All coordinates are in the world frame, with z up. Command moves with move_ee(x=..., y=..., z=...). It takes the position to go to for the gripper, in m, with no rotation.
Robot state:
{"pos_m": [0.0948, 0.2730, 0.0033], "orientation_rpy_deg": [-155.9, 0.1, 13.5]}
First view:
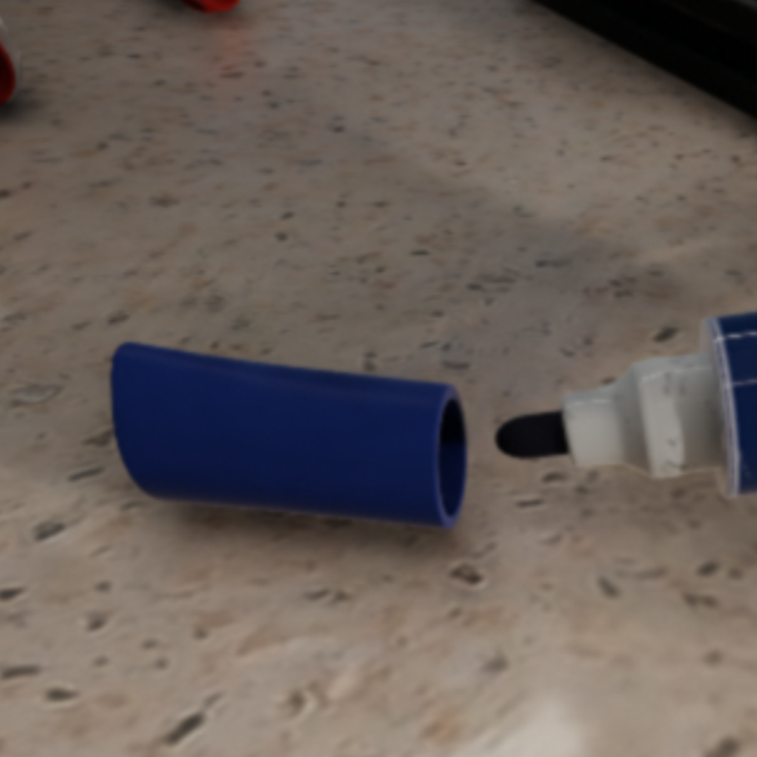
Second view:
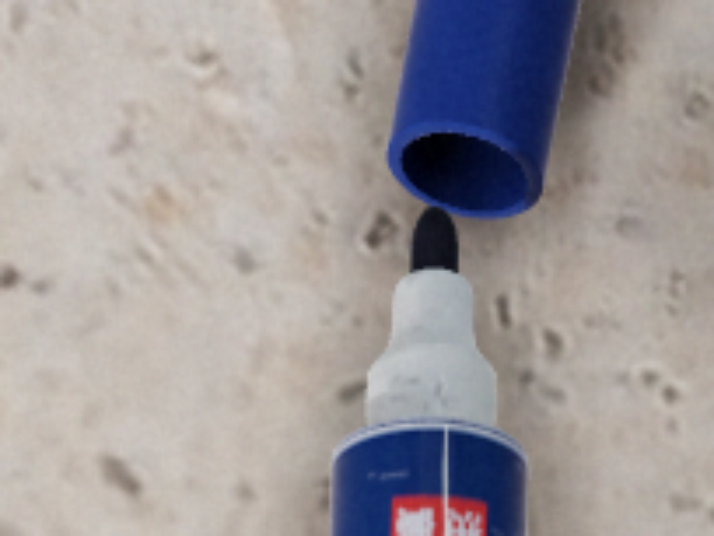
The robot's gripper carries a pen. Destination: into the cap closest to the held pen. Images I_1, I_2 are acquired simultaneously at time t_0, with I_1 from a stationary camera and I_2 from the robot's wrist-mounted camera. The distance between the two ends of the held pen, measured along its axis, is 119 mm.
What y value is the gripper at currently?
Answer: 0.2730 m
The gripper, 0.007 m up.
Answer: move_ee(x=0.0948, y=0.2730, z=0.0103)
